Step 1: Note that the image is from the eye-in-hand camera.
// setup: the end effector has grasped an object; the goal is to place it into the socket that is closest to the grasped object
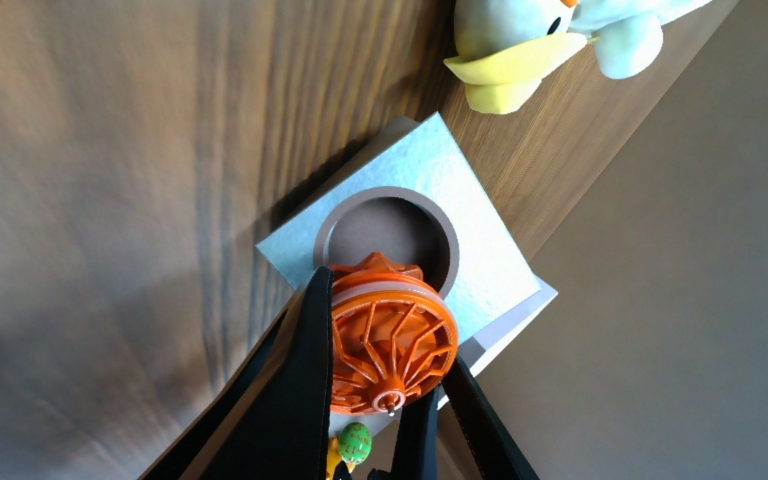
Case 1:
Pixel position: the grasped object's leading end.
(369, 310)
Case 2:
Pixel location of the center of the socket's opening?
(387, 261)
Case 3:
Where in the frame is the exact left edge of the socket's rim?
(324, 271)
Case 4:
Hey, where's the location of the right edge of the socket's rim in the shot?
(450, 251)
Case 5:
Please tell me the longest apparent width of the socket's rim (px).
128 px
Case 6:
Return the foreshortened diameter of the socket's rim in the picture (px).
122 px
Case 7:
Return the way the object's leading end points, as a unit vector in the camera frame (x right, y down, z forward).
[-0.19, -0.40, 0.90]
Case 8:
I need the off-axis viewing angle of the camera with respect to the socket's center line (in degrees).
17 degrees
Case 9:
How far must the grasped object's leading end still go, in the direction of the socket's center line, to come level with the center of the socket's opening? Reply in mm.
14.1 mm
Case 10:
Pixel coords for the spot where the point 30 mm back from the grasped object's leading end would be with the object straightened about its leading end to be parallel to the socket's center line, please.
(372, 363)
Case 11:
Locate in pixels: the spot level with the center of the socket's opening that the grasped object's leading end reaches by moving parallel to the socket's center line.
(369, 295)
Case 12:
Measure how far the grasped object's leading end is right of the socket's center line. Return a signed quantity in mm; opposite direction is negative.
-10.4
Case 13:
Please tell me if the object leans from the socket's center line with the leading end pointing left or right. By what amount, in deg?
left, 5 degrees
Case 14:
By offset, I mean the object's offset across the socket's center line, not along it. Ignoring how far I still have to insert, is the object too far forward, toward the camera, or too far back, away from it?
It's too far back.
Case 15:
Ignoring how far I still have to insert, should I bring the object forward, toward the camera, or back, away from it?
I should bring it forward.
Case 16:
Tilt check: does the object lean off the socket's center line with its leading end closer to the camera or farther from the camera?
closer
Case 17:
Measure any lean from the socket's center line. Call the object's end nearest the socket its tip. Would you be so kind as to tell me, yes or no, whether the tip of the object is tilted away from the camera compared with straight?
No
